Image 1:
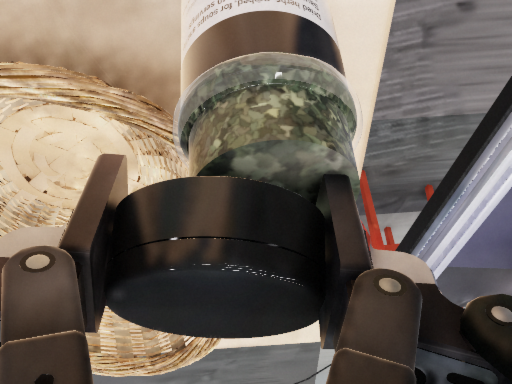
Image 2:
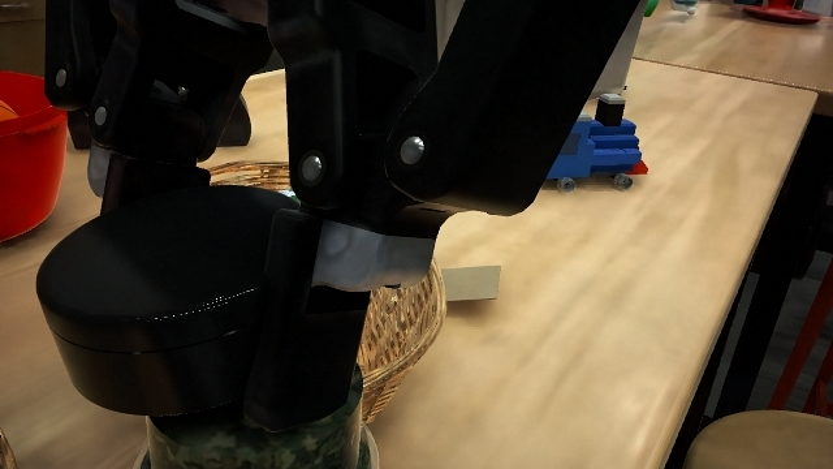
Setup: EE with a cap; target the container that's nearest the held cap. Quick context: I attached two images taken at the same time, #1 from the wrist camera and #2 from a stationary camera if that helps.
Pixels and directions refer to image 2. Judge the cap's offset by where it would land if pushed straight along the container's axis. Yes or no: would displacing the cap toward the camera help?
Yes
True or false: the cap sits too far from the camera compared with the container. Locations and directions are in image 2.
True
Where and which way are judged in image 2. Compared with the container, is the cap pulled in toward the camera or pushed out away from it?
Pushed out
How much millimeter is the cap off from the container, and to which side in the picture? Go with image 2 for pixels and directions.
9.8 mm to the left
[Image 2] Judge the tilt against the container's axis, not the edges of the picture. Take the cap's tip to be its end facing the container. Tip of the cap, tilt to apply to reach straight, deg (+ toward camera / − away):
2°
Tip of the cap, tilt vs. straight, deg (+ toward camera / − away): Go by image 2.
-2°
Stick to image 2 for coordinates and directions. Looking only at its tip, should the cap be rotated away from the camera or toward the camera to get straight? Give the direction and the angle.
Toward the camera, 2°
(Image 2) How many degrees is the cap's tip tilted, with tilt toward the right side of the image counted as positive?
9°
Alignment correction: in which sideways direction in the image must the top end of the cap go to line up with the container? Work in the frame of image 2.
Right
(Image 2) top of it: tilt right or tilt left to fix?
right
